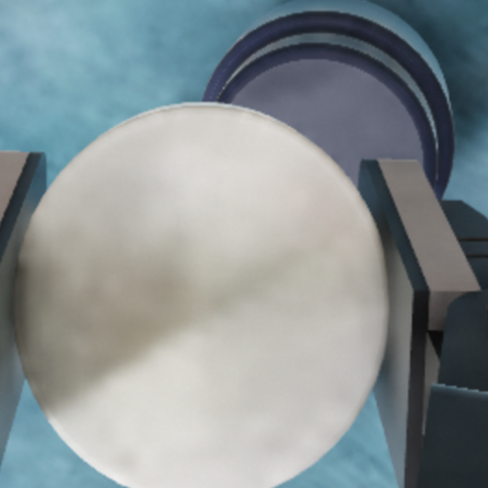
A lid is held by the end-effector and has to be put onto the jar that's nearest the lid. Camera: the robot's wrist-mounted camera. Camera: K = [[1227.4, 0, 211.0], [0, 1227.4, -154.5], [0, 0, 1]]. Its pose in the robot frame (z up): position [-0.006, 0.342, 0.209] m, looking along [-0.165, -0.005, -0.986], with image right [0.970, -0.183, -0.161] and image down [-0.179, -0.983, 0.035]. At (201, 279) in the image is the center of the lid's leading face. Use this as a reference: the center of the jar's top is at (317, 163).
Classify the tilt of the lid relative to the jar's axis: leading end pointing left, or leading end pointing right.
left
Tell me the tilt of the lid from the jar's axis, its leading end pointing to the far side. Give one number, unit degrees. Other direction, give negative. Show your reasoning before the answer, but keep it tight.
If it were straight, the lid would be seen about 24° from end-on
It's seen about 9° from end-on
Its rear end leans 24 - 9 = 15° to the near side, so its leading end points to the far side
Final answer: 15
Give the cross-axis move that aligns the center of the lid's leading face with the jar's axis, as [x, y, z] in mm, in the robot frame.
[10.7, 0.7, 0.0]
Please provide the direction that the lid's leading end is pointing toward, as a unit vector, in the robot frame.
[-0.21, -0.17, -0.96]
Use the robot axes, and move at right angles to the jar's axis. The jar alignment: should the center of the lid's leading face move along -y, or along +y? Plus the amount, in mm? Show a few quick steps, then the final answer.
Move right ≈ 9.0 mm, along [0.87, -0.49, 0.00]
Move to the far side ≈ -5.8 mm, along [-0.49, -0.87, 0.00]
y: 9.0 × -0.49 + -5.8 × -0.87 = 0.6 mm
Final answer: 0.6 mm +y
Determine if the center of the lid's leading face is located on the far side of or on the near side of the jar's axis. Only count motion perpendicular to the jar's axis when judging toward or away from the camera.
far side
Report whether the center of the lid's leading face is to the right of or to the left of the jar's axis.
left
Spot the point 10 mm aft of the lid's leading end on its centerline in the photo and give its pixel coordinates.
(202, 295)
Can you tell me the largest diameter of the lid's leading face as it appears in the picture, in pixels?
364
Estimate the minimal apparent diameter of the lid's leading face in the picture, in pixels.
346
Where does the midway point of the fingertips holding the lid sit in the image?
(201, 248)
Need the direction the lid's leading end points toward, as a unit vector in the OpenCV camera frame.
[-0.01, 0.17, 0.98]
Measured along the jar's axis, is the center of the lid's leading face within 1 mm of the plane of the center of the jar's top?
no
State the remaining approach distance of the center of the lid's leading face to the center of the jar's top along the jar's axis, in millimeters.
38.8 mm
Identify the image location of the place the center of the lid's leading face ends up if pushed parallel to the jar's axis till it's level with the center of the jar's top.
(246, 177)
